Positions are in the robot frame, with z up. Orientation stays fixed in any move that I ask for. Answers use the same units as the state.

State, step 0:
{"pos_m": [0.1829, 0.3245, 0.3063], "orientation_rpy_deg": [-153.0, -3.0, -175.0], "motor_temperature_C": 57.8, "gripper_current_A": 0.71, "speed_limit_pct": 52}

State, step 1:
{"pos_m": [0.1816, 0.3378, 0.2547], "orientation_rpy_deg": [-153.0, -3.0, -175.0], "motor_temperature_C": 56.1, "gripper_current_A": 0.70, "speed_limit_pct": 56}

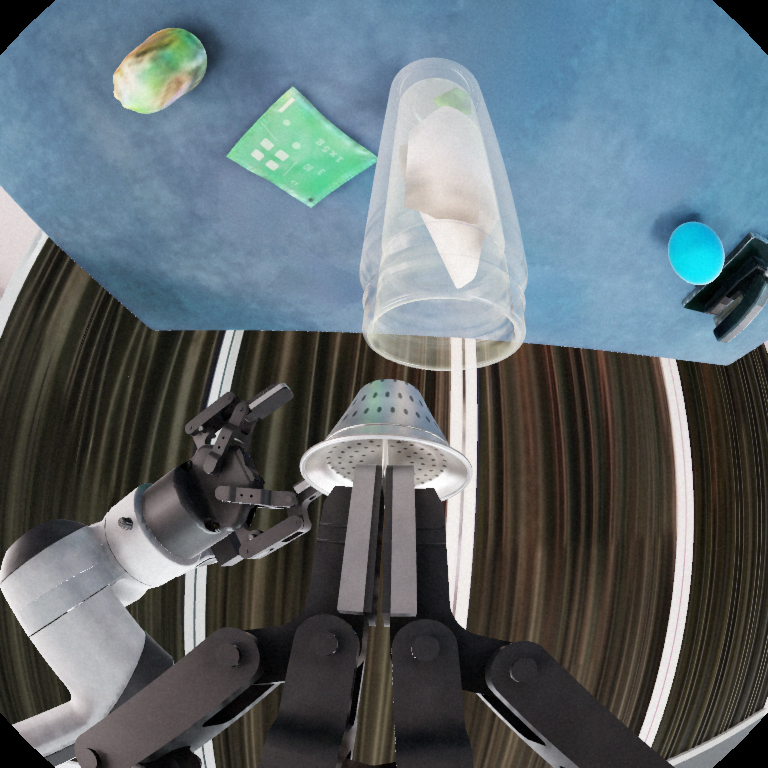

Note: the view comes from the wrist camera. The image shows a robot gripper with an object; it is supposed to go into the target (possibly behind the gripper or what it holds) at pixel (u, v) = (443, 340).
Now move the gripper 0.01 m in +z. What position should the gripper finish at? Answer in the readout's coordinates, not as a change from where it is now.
[0.1816, 0.3378, 0.2647]
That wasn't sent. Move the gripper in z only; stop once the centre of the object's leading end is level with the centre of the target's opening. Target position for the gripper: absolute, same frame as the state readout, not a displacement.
[0.1816, 0.3378, 0.2324]
